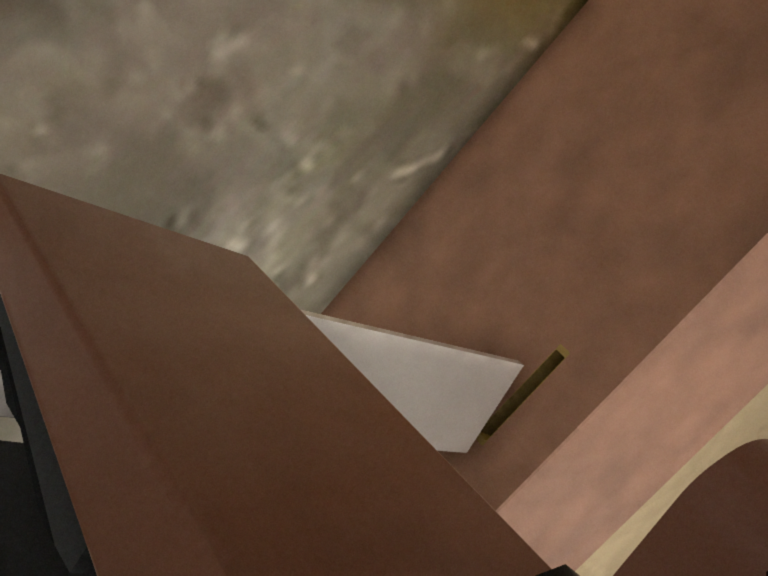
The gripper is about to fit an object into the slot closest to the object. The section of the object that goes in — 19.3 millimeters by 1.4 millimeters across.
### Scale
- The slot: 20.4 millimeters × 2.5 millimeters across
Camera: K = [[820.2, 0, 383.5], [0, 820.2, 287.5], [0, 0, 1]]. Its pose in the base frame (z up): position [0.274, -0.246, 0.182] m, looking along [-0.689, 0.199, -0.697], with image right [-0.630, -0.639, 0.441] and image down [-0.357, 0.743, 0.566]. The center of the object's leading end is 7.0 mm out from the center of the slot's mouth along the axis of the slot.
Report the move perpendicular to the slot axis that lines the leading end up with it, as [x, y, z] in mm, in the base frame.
[0.0, -3.4, -2.3]
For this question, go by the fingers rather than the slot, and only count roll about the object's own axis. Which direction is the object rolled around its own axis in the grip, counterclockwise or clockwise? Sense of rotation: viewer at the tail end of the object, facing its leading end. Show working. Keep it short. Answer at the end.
Across its leading end, its midline runs from [464, 450] to [522, 363]
Square in the fingers, that would run from [463, 448] to [524, 365]
So it's rolled about 3° counterclockwise
Answer: Counterclockwise
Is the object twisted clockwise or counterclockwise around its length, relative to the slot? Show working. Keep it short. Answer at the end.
Across its leading end, its midline runs from [464, 450] to [522, 363]
Matched to the slot, that would run from [461, 446] to [526, 367]
So it's rolled about 6° counterclockwise
Answer: Counterclockwise
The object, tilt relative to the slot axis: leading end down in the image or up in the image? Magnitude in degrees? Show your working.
Leading end at [493, 407]
30 mm back along its center line: [376, 385]
If it were straight, that would be at [381, 354]
The difference has a component of 30.0 px down in the image
At about 7.01 px/mm, that's 30.0 / 7.01 = 4.3 mm
Its tail end leans asin(4.3 / 30) = 8° that way, so its leading end points up in the image
Answer: 8 deg up
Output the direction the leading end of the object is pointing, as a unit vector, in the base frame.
[-0.99, -0.11, -0.10]
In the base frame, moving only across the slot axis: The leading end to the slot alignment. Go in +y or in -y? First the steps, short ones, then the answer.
Move down in the image ≈ -4.0 mm, along [0.00, 0.94, 0.35]
Move away from the camera ≈ 0.9 mm, along [0.00, 0.35, -0.94]
y: -4.0 × 0.94 + 0.9 × 0.35 = -3.4 mm
Answer: -y
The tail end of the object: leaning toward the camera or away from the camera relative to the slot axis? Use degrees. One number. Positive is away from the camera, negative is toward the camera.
-3
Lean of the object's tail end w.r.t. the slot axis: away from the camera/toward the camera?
Toward
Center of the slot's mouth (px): [520, 395]
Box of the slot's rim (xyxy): [478, 348, 564, 441]
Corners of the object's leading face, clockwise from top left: [520, 361], [525, 366], [467, 452], [462, 447]
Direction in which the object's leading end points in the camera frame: [0.65, 0.21, 0.73]
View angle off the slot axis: 35 deg
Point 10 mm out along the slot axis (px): [490, 379]
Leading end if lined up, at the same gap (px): [499, 384]
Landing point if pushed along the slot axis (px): [515, 418]
